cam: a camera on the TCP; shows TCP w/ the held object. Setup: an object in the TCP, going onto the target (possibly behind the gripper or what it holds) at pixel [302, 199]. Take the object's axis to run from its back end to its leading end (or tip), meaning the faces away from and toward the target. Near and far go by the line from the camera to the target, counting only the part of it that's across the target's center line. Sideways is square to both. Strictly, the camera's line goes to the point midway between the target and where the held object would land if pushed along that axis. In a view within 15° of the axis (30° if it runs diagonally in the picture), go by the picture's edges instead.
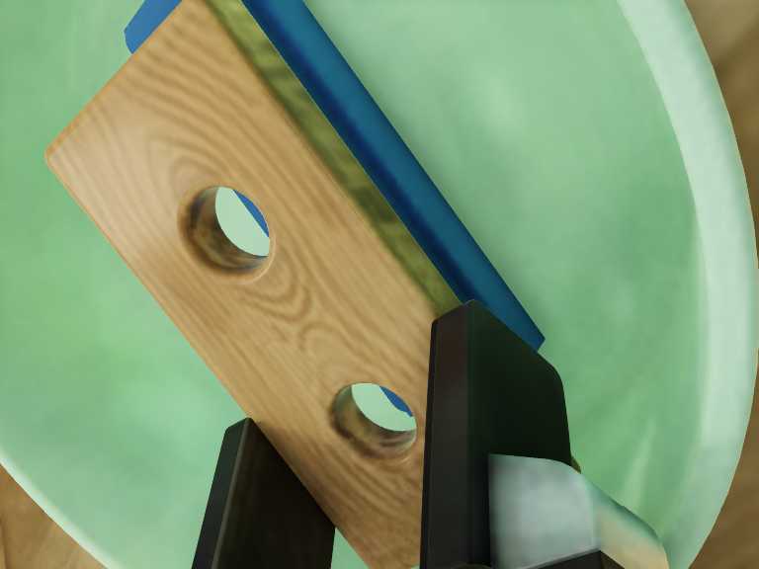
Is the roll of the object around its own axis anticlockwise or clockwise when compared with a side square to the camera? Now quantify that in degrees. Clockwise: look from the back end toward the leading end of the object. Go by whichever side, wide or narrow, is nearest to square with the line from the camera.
Clockwise, 11°
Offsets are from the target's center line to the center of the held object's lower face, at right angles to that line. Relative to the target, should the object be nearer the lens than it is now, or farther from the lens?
Farther
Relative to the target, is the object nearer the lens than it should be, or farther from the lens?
Nearer
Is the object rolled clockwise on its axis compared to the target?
Yes
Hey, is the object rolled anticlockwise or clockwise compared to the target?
Clockwise
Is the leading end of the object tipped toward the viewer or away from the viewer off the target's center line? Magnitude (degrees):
Away, 8°
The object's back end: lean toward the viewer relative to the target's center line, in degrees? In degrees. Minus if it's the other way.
8
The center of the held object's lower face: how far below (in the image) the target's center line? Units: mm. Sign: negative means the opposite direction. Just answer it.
16.0
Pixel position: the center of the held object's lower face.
(323, 301)
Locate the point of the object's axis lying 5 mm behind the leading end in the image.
(309, 315)
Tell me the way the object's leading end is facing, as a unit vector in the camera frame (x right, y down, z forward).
[0.35, -0.40, 0.84]
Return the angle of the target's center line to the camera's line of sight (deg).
41°
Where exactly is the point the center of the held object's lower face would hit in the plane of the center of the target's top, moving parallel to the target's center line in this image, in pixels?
(380, 253)
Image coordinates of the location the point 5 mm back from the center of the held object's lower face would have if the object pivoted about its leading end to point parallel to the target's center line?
(305, 315)
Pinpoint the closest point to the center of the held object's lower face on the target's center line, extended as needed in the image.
(238, 239)
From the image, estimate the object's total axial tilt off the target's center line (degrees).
9°
